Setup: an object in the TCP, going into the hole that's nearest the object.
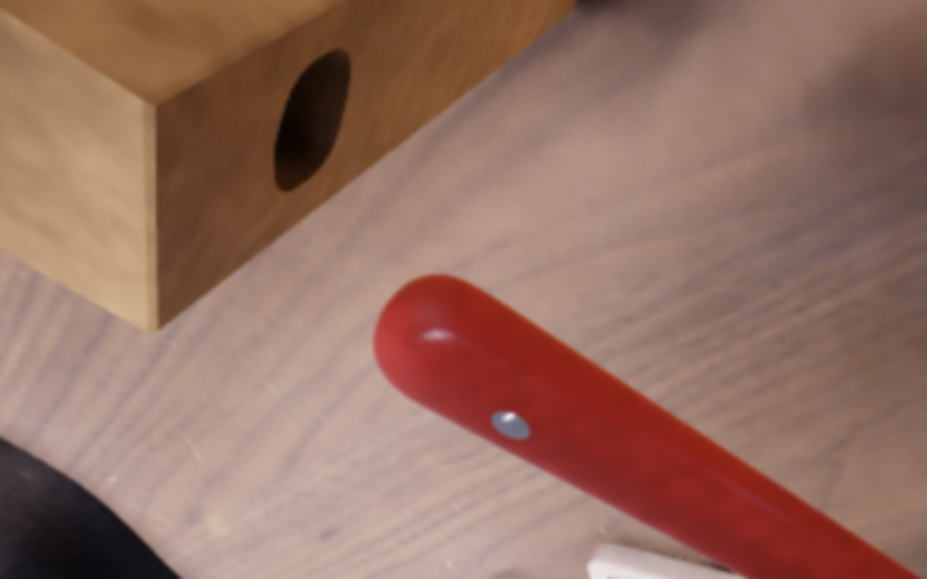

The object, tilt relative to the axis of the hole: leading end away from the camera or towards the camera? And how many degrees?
Towards, 4°

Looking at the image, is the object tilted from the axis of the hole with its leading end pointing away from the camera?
No

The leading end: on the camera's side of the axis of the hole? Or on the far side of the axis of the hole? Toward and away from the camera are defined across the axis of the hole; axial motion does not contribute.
Camera's side

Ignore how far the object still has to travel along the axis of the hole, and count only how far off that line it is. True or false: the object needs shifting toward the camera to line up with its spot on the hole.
False

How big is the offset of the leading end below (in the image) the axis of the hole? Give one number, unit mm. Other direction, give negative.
12
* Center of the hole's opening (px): (311, 124)
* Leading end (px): (385, 309)
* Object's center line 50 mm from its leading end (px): (767, 543)
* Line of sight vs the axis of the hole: 71°
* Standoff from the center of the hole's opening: 17 mm
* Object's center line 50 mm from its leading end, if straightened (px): (771, 549)
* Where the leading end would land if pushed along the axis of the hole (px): (220, 206)
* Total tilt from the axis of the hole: 4°
